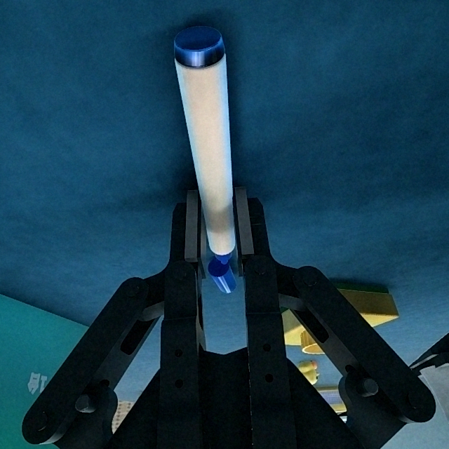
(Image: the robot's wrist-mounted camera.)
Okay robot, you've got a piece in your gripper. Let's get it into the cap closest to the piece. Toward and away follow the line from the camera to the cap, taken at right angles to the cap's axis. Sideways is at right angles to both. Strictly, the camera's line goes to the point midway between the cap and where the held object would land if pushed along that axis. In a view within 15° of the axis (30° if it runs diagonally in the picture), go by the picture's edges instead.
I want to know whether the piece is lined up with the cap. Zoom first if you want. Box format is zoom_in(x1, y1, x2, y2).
zoom_in(160, 220, 260, 320)
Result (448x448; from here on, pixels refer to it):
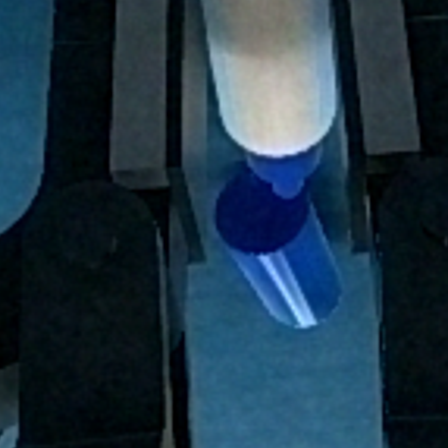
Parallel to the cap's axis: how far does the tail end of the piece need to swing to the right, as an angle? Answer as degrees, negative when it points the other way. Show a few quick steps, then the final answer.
Leading end at [287, 185]
30 mm back along its center line: [274, 74]
If it were straight, that would be at [236, 77]
The difference has a component of 35.4 px to the right
At about 8.12 px/mm, that's 35.4 / 8.12 = 4.4 mm
Its tail end leans asin(4.4 / 30) = 8° that way, so its leading end points to the left
Answer: -8
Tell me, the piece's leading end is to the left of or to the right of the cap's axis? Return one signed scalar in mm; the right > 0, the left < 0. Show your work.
Leading end at [287, 185], cap at [261, 209]
Gap along the axis ≈ 6.5 mm
Pushed straight in, it lands at [297, 205]
Its miss has a component of 34.1 px to the right
Scale that way ≈ 6.93 px/mm
Offset = 34.1 / 6.93 = 4.9 mm
Answer: 4.9
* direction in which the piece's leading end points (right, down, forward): [0.05, 0.55, 0.83]
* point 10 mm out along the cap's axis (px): [245, 178]
